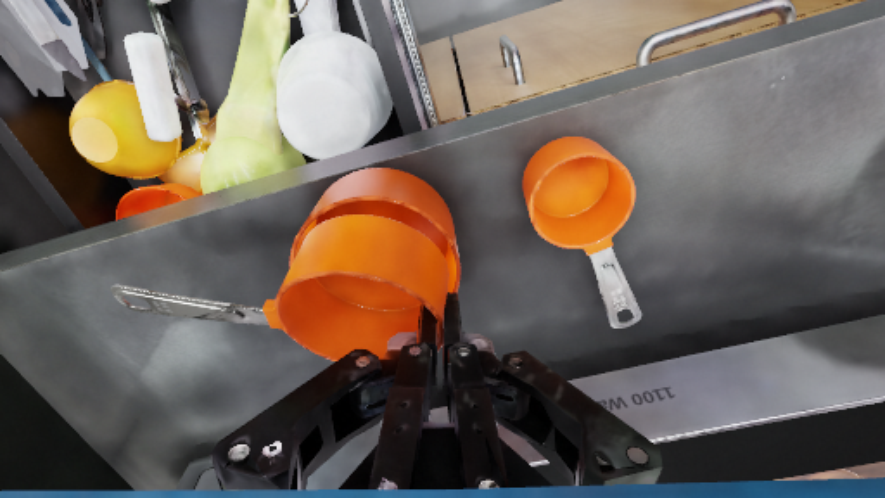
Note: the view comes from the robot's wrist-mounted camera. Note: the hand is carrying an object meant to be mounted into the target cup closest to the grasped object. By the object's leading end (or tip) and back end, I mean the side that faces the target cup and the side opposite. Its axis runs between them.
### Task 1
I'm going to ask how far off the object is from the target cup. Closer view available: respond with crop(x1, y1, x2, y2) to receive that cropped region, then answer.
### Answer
crop(160, 20, 560, 420)
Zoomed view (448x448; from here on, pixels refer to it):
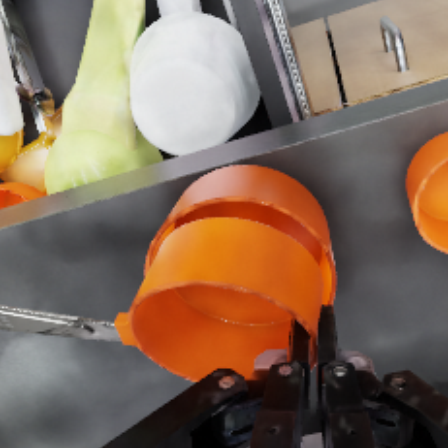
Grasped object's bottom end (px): (241, 275)
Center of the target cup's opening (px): (241, 284)
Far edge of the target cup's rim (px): (227, 353)
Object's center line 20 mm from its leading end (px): (231, 313)
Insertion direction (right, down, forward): [-0.01, -0.50, 0.87]
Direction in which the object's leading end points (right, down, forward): [0.10, -0.74, 0.67]
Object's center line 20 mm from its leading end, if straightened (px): (235, 302)
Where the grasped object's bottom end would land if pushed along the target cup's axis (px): (245, 257)
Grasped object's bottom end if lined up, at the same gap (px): (237, 304)
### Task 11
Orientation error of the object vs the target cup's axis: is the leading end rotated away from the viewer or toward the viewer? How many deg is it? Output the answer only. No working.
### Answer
19° toward
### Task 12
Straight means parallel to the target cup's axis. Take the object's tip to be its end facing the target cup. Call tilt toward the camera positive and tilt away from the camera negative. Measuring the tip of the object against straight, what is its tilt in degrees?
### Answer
+19°
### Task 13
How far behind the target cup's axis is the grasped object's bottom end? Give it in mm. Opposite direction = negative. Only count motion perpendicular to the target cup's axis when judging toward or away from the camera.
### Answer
-15.2
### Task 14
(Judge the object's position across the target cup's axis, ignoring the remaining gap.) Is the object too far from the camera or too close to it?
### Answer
Too close to the camera, by 15.2 mm.
